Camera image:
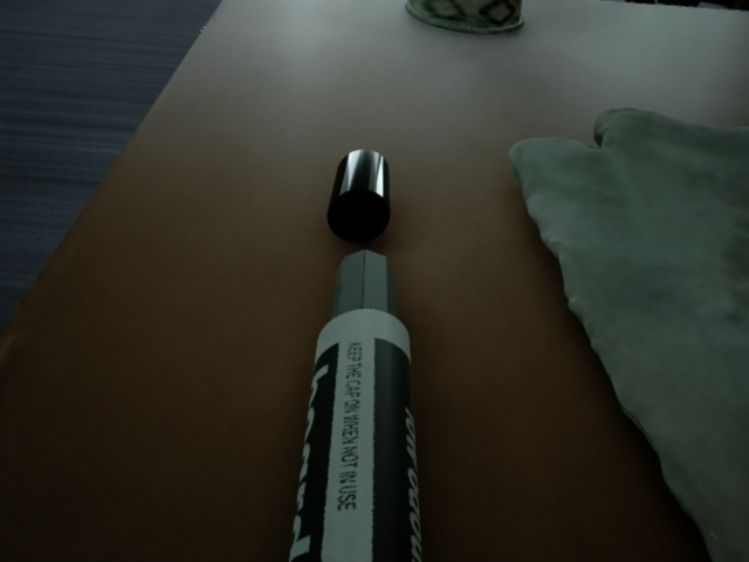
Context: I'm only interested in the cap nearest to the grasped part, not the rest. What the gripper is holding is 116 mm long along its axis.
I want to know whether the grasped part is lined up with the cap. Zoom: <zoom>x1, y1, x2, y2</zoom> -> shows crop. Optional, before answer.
<zoom>160, 90, 510, 440</zoom>
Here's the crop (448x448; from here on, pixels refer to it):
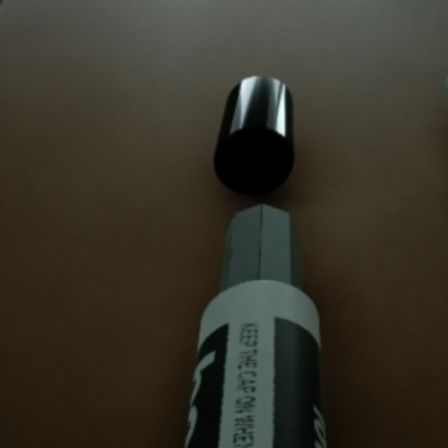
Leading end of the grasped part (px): (263, 235)
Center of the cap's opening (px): (253, 163)
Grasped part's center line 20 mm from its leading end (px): (260, 305)
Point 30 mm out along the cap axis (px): (244, 254)
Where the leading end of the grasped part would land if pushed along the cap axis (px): (268, 156)
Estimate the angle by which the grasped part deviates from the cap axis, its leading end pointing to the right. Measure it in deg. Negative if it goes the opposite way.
-1
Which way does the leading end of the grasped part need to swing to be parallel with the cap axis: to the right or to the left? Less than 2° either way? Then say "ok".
ok
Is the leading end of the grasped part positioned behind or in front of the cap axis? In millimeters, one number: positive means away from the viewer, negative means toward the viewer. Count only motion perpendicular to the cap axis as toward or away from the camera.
-2.0
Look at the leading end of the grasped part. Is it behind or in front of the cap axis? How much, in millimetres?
2.0 mm in front
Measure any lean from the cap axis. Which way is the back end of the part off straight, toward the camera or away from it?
Toward the camera, by 5°.
